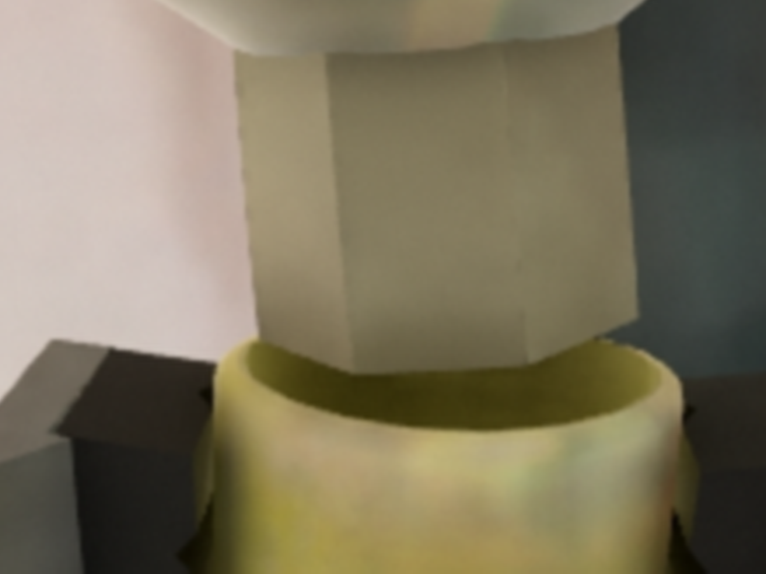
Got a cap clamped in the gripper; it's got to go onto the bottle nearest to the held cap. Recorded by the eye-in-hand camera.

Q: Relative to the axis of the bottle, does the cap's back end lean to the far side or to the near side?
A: near side

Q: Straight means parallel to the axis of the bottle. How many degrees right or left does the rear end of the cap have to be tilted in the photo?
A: 7° right.

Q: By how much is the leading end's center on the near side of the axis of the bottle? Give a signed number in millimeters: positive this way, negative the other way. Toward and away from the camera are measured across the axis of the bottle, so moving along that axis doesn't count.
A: 1.6

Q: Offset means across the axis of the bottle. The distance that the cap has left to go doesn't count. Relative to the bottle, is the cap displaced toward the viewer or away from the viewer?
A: Toward the viewer

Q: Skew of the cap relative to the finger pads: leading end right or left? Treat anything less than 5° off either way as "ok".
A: ok
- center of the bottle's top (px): (451,312)
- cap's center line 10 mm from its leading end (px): (443,487)
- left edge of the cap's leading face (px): (218,348)
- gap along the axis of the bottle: 3.8 mm
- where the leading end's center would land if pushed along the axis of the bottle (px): (445,318)
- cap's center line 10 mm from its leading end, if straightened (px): (460,484)
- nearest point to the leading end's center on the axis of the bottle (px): (455,358)
